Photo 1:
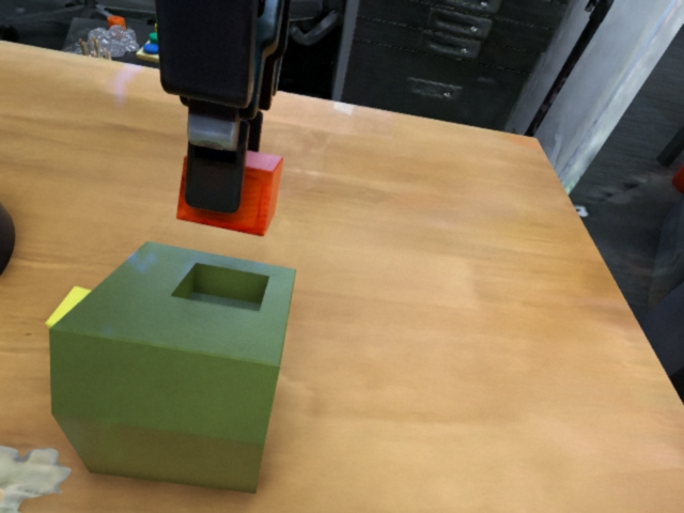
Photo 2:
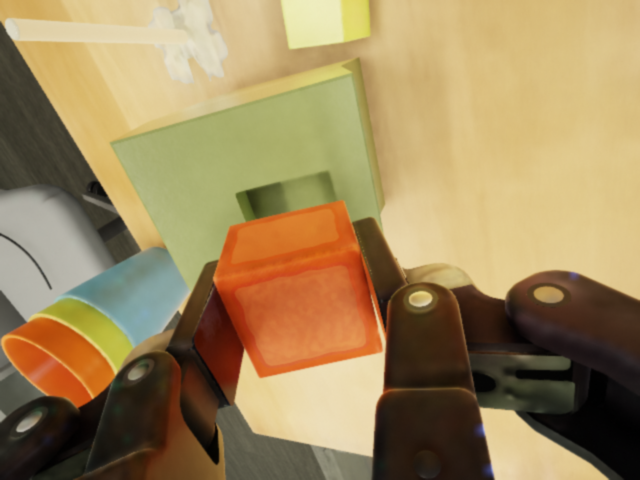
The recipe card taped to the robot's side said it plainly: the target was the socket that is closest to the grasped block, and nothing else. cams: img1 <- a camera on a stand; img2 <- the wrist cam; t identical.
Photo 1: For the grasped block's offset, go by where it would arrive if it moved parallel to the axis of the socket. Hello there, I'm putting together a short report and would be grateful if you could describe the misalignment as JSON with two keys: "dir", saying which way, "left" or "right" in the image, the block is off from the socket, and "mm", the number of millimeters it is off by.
{"dir": "left", "mm": 2}

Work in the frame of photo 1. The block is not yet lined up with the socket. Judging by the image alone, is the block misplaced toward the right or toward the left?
Toward the left

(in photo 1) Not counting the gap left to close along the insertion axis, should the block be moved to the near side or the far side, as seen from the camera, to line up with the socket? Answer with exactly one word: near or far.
near

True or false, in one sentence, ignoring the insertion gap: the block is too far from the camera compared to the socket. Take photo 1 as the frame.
True, it is too far from the camera.

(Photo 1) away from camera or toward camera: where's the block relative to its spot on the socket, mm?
away from camera, 3 mm
